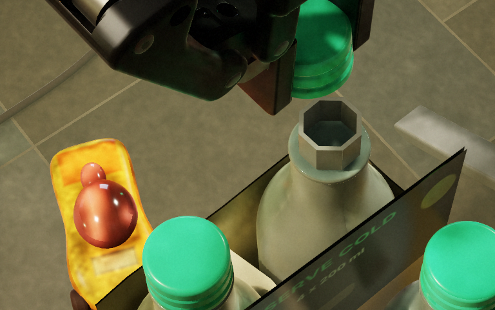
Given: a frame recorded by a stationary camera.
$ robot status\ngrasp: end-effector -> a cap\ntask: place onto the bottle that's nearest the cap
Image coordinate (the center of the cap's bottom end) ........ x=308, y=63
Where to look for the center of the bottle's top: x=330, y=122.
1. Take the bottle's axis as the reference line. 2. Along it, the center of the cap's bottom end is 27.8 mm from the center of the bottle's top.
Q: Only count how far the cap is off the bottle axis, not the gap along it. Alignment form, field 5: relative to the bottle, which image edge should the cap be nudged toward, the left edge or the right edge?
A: Right edge
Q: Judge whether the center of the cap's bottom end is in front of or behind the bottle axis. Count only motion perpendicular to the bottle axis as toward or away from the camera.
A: behind
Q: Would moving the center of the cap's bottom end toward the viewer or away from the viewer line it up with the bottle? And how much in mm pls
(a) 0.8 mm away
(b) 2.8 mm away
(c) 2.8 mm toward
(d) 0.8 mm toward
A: c
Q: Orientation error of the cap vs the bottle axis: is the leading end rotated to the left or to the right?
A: right
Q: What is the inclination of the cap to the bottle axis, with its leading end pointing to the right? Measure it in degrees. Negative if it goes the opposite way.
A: 3
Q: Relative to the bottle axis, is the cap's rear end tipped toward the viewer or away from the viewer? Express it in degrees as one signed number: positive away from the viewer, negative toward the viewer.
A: 4
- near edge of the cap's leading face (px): x=308, y=100
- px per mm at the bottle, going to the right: 3.3
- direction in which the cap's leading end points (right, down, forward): [0.10, 0.56, 0.82]
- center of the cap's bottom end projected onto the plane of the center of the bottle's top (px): x=309, y=115
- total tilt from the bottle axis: 5°
